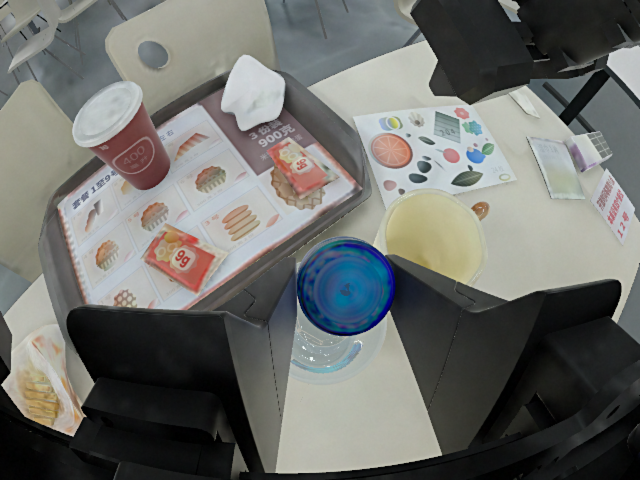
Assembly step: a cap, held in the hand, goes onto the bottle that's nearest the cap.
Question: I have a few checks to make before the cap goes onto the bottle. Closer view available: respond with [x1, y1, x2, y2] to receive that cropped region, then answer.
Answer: [260, 190, 450, 380]
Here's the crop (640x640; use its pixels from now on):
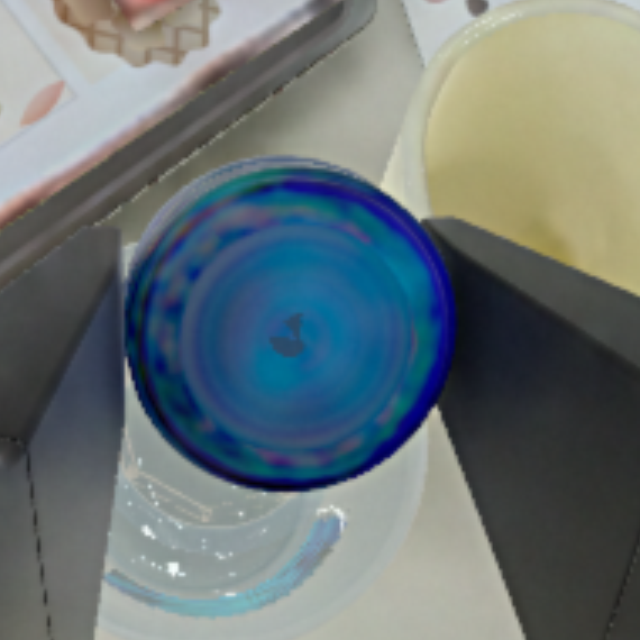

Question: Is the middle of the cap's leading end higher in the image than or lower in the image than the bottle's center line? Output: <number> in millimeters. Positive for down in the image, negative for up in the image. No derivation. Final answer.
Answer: -9

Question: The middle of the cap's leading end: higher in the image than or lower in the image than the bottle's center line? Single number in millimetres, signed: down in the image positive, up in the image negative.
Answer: -9

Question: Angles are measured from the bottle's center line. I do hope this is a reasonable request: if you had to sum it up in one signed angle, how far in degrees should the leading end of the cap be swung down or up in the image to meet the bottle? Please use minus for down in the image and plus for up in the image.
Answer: -23°

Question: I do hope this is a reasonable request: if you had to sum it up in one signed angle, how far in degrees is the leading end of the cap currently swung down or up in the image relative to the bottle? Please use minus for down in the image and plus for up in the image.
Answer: +23°

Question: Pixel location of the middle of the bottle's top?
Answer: (220, 400)

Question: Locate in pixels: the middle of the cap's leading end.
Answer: (275, 306)

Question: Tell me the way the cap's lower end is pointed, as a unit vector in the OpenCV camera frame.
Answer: [-0.06, -0.06, 1.00]

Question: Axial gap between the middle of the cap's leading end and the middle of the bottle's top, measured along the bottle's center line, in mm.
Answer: Hard to tell when looking along the axis: about 7 to 20 mm. A look from the side would help.

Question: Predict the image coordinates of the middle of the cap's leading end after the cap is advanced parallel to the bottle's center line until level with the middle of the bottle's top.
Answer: (268, 323)
